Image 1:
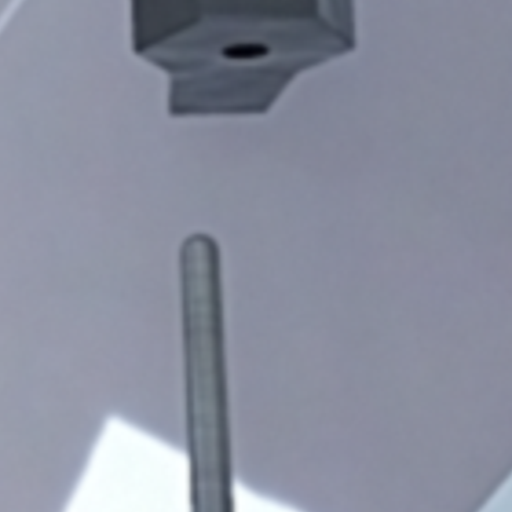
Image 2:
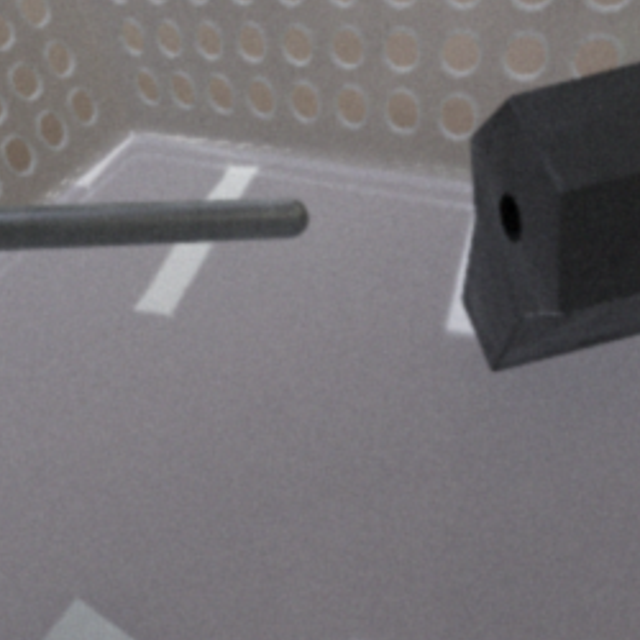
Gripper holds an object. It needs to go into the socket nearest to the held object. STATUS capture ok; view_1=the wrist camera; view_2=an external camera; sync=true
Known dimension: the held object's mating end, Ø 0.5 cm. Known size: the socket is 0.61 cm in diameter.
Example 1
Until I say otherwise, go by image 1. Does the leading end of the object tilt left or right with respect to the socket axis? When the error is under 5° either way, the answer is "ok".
ok
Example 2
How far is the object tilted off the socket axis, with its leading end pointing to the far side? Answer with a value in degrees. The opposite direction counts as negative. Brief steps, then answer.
If it were straight, the object would be seen about 80° from end-on
It's seen about 63° from end-on
Its back end leans 80 - 63 = 17° to the near side, so its leading end points to the far side
Answer: 17
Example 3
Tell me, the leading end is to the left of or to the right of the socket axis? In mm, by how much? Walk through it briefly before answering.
Leading end at [198, 235], socket at [245, 51]
Gap along the axis ≈ 23.7 mm
Pushed straight in, it lands at [190, 50]
Its miss has a component of 54.8 px left
Scale that way ≈ 7.92 px/mm
Offset = 54.8 / 7.92 = 6.9 mm
Answer: 6.9 mm left
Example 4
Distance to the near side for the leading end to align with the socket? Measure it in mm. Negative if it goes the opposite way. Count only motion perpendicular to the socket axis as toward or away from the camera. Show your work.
Image 1: leading end at [198, 235], socket at [245, 51]
Image 2: leading end at [308, 217], socket at [510, 218]
Let g be the gap along the axis, d the offset away from image 1's camera, and s the offset to the right in image 1
s ≈ -6.9 mm
In image 1 it looks 22.0 mm out along the axis: 0.96 g + 0.29 d + 0.01 s = 22.0
In image 2 it looks -6.4 mm across the axis (down is positive): 0.67 d + 0.74 s = -6.4
Solving: g = 23.6 mm, d = -1.9 mm
Answer: -1.9
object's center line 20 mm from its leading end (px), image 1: [206, 384]
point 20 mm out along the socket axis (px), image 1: [252, 206]
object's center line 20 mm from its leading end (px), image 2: [145, 223]
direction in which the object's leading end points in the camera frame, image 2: [0.97, -0.09, 0.23]
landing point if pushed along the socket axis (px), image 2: [490, 170]
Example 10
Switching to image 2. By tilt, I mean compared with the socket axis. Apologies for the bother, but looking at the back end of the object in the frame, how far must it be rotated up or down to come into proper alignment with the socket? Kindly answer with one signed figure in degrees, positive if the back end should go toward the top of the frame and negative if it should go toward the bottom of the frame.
-11°
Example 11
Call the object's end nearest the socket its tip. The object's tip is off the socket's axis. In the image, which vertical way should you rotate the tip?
Up
